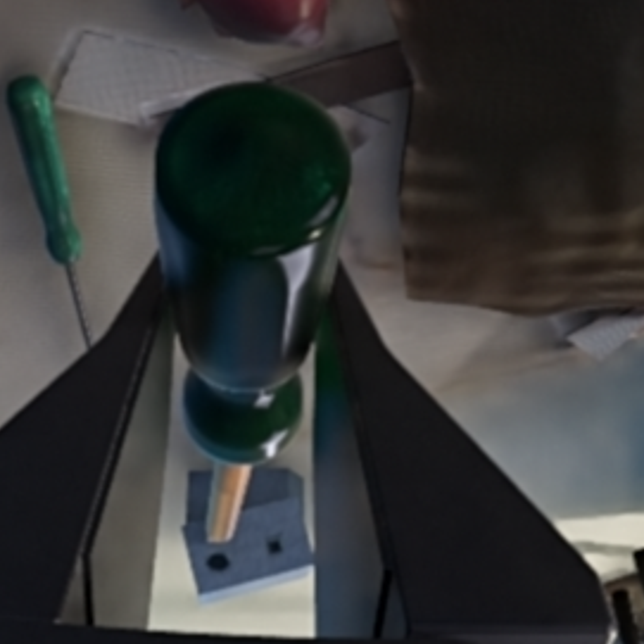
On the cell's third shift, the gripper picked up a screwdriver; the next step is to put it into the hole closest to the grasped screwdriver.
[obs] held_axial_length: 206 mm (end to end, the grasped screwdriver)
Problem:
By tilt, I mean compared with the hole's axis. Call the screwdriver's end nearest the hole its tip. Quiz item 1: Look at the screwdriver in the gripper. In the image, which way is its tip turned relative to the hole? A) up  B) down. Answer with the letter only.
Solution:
B
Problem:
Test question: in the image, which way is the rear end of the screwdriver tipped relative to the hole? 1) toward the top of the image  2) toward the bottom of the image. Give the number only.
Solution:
1
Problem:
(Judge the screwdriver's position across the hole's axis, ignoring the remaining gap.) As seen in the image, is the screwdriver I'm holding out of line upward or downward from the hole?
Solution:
upward
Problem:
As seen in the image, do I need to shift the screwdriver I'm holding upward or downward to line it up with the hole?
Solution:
downward
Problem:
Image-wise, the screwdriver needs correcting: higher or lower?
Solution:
Lower
